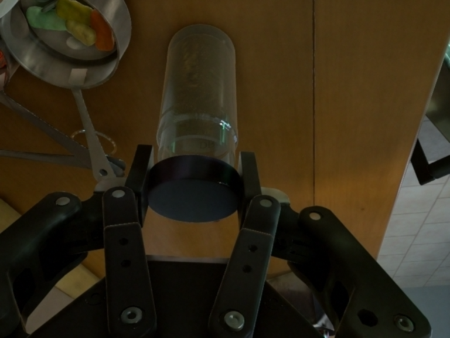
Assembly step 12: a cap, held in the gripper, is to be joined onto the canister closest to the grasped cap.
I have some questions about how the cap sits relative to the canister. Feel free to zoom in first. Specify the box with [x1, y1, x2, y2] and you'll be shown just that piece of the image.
[120, 100, 260, 240]
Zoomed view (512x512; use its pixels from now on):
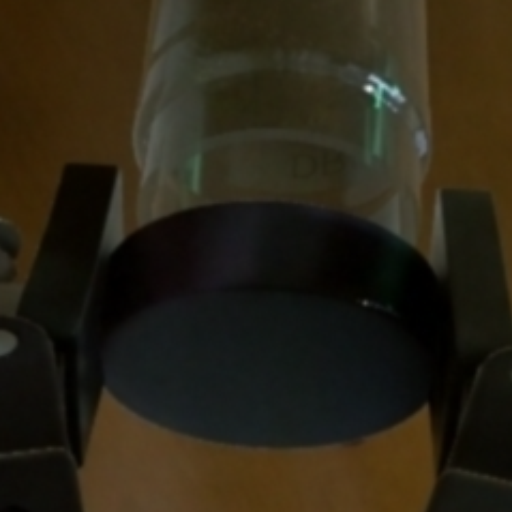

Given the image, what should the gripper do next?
Tilt the cap's back end 3.4° to the near side, pivoting on its leading end. Then slide it straight on.
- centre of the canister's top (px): (279, 222)
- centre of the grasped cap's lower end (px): (272, 295)
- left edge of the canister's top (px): (135, 215)
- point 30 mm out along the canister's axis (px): (270, 416)
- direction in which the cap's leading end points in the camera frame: [0.01, -0.84, 0.55]
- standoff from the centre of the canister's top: 11.7 mm
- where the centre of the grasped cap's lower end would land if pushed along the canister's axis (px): (276, 225)
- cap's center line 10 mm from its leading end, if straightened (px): (269, 360)
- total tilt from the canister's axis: 3.4°
